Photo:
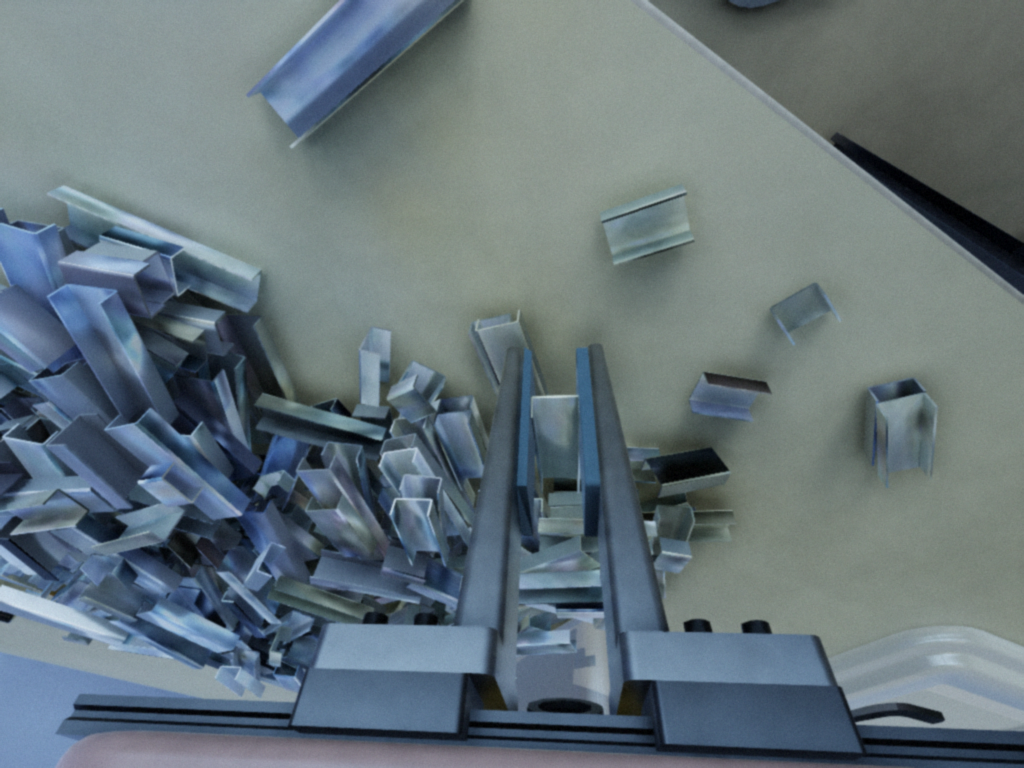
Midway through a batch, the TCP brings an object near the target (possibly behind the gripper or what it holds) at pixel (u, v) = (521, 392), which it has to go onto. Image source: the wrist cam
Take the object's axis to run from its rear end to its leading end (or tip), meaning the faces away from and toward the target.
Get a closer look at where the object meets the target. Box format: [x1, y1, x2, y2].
[390, 190, 710, 510]
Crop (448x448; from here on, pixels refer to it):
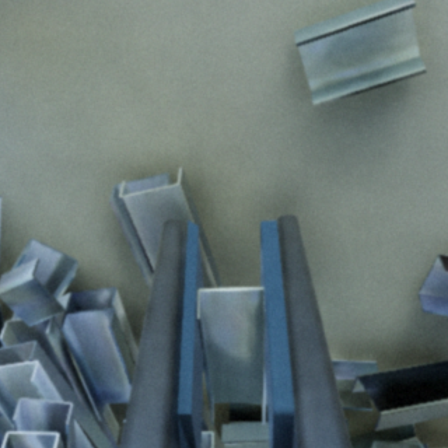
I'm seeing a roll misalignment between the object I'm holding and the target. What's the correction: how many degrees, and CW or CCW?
12° CCW
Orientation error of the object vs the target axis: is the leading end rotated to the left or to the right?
left
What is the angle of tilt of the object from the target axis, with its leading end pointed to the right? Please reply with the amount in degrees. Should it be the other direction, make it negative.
-3
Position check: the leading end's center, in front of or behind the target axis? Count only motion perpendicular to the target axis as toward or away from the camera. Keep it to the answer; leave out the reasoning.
behind
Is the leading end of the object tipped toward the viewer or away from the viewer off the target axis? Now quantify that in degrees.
toward, 15 degrees
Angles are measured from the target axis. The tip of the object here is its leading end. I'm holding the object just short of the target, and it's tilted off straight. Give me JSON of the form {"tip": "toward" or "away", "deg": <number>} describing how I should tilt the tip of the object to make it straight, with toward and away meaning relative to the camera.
{"tip": "away", "deg": 15}
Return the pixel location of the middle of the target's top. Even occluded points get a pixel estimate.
(184, 283)
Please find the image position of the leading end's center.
(234, 352)
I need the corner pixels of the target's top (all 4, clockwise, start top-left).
(117, 197), (180, 184), (240, 354), (188, 362)
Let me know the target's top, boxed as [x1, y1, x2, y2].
[117, 184, 240, 362]
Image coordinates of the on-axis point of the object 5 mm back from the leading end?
(235, 374)
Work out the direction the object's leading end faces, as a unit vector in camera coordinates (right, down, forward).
[0.03, -0.83, 0.56]
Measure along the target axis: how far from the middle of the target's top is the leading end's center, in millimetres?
11.0 mm
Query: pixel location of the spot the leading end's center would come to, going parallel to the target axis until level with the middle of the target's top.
(235, 315)
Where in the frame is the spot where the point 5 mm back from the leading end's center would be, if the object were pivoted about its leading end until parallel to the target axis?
(234, 370)
